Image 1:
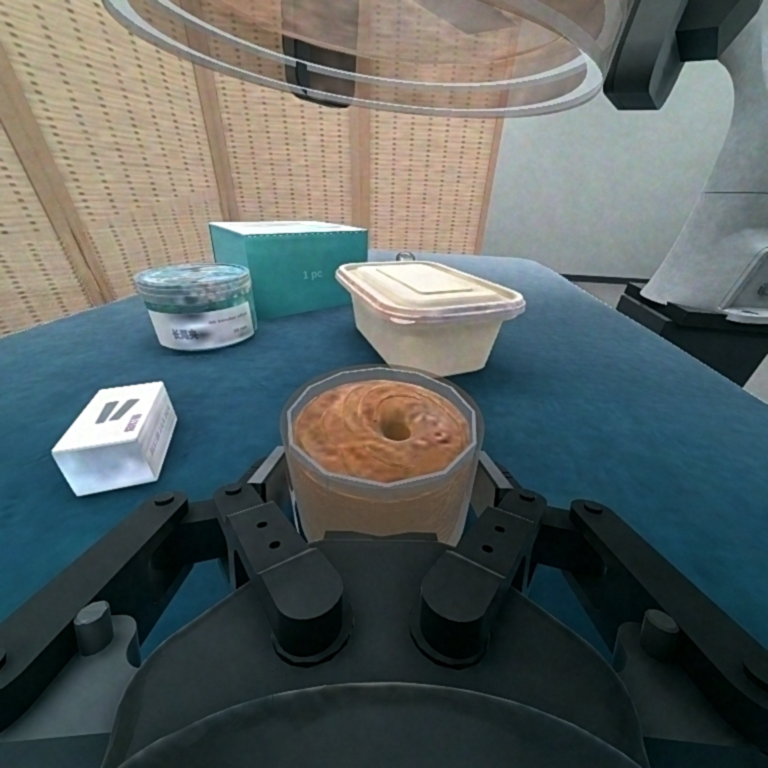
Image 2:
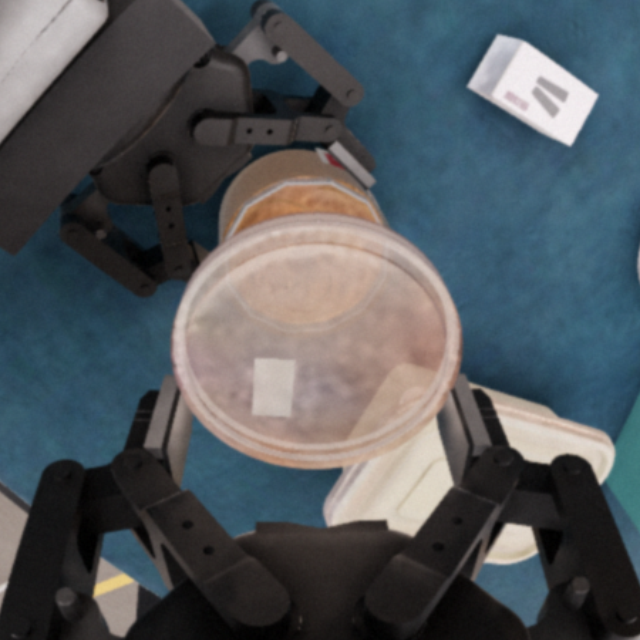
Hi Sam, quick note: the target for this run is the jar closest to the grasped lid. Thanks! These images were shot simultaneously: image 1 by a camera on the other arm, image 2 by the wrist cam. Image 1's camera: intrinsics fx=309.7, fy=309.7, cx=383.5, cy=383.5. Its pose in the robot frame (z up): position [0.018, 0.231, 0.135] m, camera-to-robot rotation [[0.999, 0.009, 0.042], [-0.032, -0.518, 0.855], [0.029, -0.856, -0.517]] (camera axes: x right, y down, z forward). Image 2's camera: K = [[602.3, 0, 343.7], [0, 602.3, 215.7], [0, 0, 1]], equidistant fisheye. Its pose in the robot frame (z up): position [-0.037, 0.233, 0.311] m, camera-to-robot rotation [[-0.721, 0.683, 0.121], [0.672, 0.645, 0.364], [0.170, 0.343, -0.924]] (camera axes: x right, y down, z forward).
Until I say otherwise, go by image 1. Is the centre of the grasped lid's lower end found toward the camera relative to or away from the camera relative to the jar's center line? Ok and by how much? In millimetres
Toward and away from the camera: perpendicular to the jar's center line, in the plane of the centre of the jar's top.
toward, 18.4 mm

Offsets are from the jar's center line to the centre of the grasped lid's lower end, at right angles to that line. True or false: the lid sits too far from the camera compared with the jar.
False

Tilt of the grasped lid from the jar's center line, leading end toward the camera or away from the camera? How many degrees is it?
away, 4°

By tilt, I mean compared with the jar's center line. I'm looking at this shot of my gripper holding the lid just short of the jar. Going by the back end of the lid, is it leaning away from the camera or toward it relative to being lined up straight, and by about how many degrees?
Toward the camera, 4°

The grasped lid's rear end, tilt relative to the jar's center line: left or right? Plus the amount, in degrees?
right, 5°

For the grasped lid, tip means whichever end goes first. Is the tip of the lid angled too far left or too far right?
Too far left
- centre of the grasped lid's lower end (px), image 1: (370,78)
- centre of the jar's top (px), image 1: (382,411)
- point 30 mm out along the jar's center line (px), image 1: (384,346)
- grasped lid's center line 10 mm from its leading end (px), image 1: (375,5)
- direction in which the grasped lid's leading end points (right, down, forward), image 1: [-0.11, 0.81, 0.57]
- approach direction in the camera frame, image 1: [-0.03, 0.86, 0.52]
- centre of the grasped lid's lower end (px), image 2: (316,343)
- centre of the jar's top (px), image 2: (307,260)
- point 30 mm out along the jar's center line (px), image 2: (315,290)
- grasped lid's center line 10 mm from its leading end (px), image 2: (317,361)
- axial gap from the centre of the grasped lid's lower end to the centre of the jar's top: 98.5 mm
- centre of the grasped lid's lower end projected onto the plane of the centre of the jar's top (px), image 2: (288,227)
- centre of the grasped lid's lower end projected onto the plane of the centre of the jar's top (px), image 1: (368,440)
